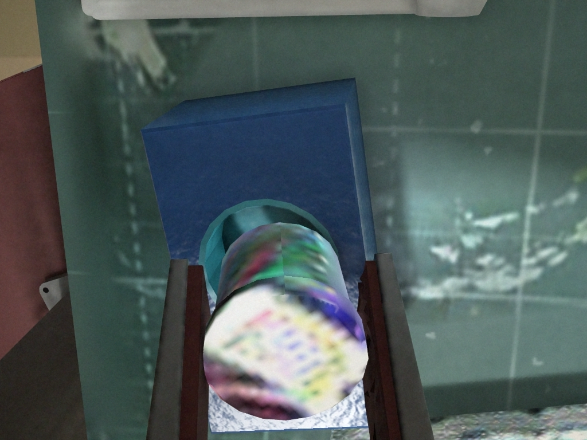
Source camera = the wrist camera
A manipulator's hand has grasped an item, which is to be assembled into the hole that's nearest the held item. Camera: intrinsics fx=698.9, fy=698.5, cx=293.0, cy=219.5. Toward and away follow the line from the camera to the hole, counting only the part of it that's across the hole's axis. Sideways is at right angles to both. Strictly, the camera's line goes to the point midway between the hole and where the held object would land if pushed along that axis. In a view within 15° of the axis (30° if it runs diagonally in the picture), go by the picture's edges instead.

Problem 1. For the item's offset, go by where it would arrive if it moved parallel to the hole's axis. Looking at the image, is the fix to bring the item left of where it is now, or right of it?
The fix is to bring it left.
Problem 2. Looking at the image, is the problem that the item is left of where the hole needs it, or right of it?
It's right of it.
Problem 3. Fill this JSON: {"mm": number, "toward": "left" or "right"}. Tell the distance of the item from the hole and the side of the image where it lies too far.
{"mm": 3.1, "toward": "right"}
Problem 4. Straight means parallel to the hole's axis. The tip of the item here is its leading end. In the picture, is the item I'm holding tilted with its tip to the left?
Yes
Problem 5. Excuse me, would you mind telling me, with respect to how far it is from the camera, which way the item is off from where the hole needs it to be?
Too near the camera
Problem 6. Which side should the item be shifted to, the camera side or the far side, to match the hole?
The far side, 1.5 mm.
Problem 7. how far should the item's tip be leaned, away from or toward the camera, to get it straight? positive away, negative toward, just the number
+5.7°
